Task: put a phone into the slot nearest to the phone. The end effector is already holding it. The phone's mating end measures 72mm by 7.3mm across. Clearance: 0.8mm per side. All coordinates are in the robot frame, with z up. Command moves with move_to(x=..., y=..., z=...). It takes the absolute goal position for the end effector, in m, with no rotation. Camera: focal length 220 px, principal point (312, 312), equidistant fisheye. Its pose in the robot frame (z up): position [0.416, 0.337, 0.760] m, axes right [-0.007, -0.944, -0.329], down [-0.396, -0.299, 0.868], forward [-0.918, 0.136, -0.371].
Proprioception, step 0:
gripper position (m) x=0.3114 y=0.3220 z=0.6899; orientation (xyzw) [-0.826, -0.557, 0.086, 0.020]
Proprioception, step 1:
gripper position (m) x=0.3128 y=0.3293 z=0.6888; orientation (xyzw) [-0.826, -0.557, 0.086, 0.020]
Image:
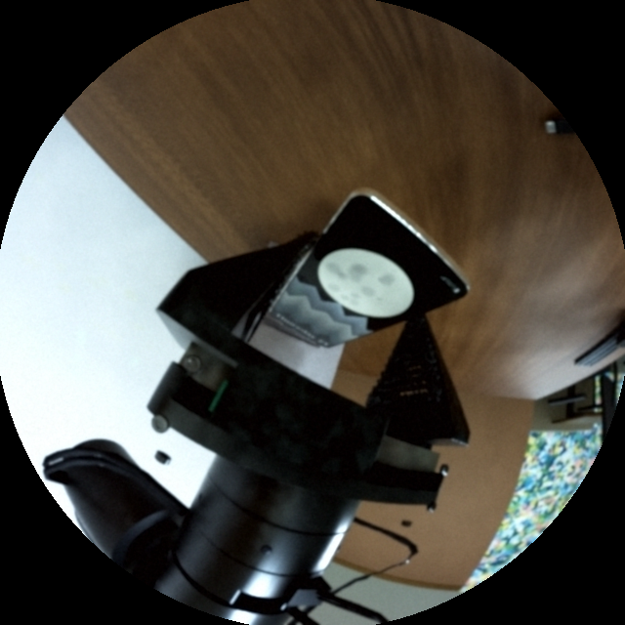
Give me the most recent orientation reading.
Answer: [-0.826, -0.557, 0.086, 0.020]
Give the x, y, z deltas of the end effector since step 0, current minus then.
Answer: x=0.0014 y=0.0073 z=-0.0011
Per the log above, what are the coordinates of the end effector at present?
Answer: x=0.3128 y=0.3293 z=0.6888
